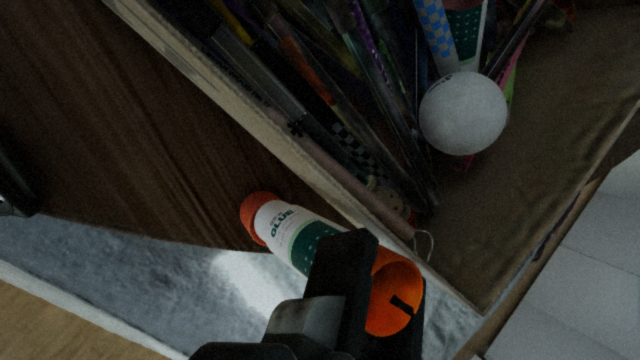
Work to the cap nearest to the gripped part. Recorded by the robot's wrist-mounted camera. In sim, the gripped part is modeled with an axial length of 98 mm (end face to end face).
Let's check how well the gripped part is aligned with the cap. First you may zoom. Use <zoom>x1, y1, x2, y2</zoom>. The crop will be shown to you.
<zoom>220, 140, 350, 270</zoom>
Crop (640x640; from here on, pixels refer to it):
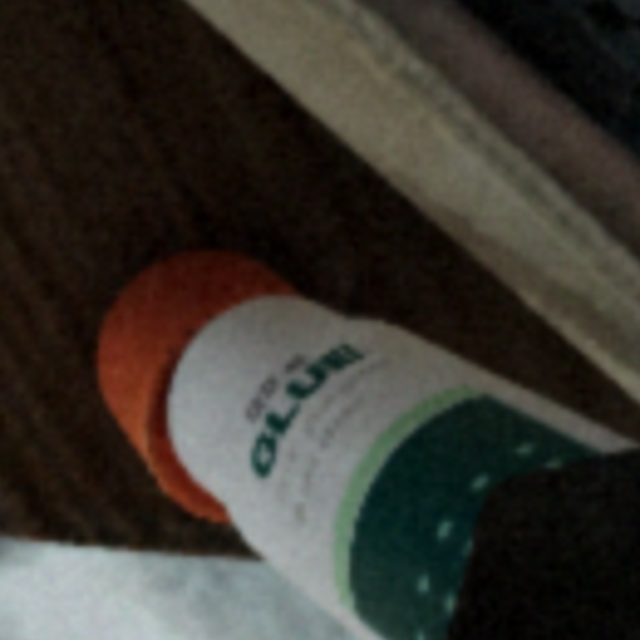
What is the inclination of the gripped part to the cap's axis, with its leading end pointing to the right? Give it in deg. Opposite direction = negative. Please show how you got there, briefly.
Leading end at (270, 400)
30 mm back along its center line: (388, 477)
If it were straight, that would be at (366, 503)
The difference has a component of 23.7 px to the right
At about 9.98 px/mm, that's 23.7 / 9.98 = 2.4 mm
Its tail end leans asin(2.4 / 30) = 5° that way, so its leading end points to the left
Final answer: -5
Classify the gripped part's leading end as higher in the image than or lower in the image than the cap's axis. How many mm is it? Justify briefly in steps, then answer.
Leading end at (270, 400), cap at (258, 414)
Gap along the axis ≈ 4.5 mm
Pushed straight in, it lands at (258, 387)
Its miss has a component of 26.5 px toward the top of the picture
Scale that way ≈ 8.41 px/mm
Offset = 26.5 / 8.41 = 3.2 mm
Final answer: higher, 3.2 mm
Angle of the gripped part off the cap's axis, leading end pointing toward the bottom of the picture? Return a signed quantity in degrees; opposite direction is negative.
+4
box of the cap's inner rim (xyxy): [154, 311, 358, 514]
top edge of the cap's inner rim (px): (255, 311)
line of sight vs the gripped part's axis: 27°
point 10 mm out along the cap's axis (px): (286, 444)
